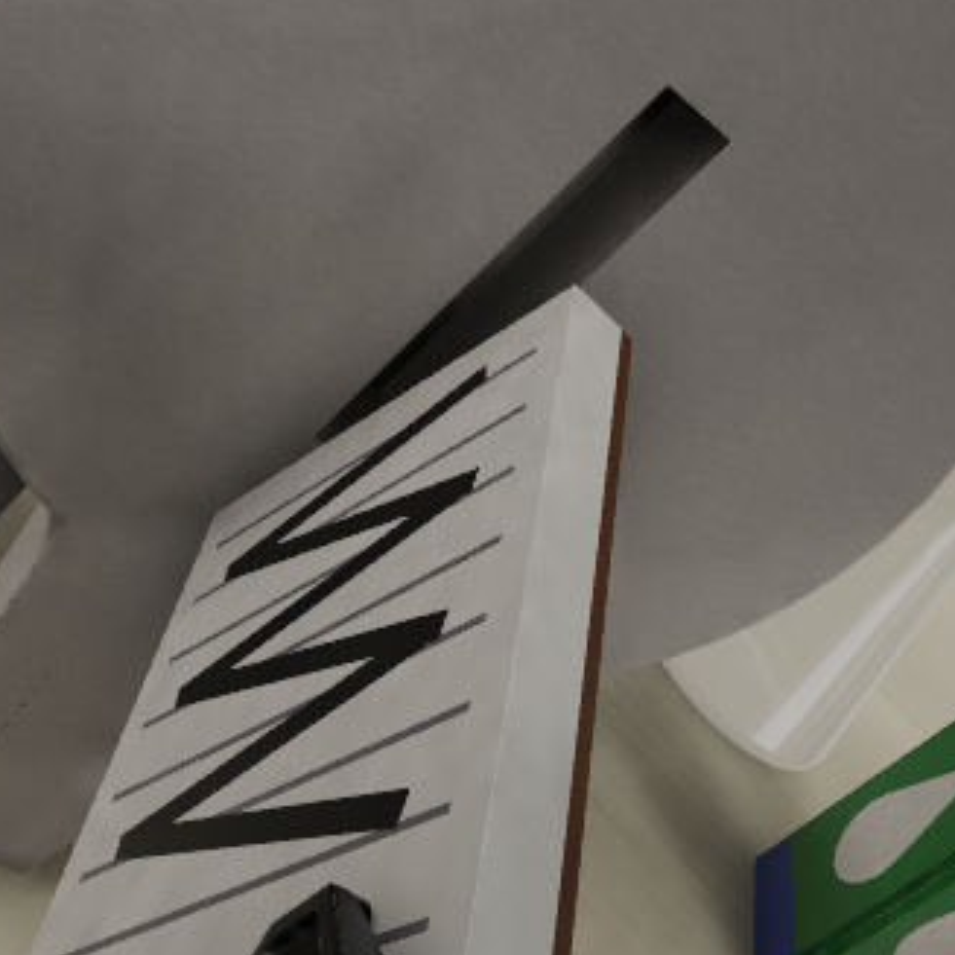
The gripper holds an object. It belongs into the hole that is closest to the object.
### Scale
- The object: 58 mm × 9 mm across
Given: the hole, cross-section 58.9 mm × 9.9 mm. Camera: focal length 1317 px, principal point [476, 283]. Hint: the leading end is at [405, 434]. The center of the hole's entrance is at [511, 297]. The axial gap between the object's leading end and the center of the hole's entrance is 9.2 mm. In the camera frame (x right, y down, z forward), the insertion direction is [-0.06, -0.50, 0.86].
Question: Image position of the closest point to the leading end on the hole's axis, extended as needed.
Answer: [518, 341]
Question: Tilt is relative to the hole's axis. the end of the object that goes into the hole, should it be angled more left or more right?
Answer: left
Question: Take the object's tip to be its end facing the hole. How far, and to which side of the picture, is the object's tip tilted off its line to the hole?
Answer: 13° to the right
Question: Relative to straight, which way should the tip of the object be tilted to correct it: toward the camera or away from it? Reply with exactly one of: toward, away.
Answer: away
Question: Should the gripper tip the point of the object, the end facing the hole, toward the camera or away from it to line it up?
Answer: Away from it
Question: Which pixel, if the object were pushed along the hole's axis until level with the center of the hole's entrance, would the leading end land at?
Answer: [404, 386]
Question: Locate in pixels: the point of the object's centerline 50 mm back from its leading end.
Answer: [283, 858]
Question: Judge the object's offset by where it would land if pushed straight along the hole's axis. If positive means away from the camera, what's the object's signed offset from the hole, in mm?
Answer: +10.9 mm
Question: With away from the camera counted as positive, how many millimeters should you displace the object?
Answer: -10.9 mm
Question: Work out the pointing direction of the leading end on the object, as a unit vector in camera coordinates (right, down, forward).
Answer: [0.16, -0.60, 0.78]
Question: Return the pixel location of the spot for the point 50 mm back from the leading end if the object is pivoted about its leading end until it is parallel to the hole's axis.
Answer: [416, 819]
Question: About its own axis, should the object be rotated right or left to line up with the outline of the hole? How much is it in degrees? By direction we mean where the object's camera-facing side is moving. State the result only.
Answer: Left, 5°
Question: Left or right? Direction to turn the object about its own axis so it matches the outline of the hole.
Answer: Left
